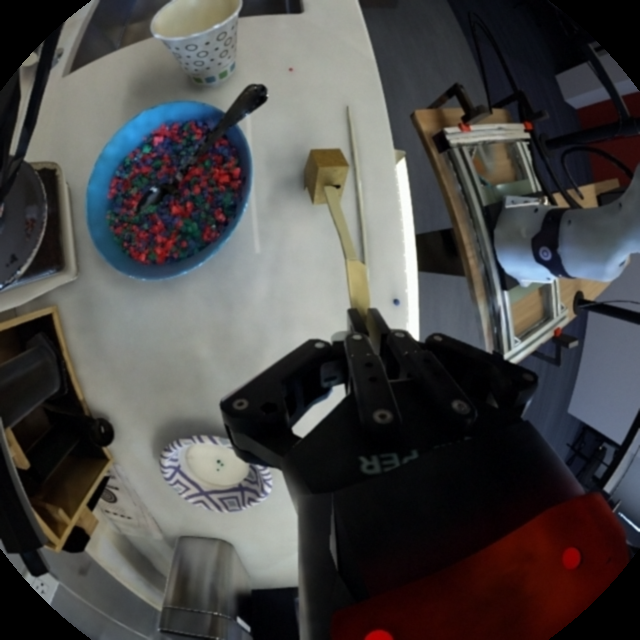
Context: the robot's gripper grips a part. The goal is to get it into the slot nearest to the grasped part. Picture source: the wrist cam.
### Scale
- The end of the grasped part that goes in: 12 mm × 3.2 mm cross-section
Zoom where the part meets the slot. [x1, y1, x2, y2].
[290, 150, 390, 250]
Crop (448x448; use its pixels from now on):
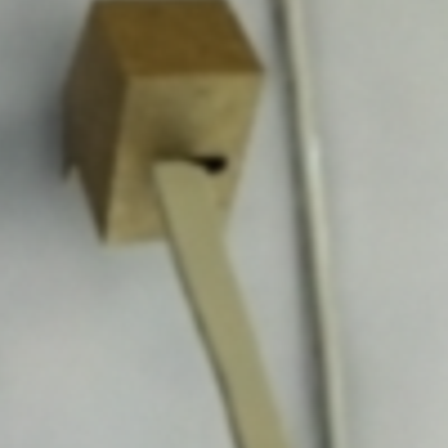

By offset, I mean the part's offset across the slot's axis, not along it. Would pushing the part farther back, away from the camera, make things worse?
No

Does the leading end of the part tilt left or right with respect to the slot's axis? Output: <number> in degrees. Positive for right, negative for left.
5.0

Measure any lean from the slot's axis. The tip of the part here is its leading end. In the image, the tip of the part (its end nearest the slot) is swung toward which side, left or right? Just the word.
right

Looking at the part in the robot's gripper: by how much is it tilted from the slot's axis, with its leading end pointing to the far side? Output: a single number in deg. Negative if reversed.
4.5

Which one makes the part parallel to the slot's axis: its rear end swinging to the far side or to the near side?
Far side
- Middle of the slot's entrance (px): x=192, y=166
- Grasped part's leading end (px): x=174, y=163
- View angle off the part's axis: 41.1°
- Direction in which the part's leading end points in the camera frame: [-0.13, -0.92, 0.37]
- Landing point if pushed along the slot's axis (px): x=171, y=156
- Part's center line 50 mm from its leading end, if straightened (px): x=247, y=348
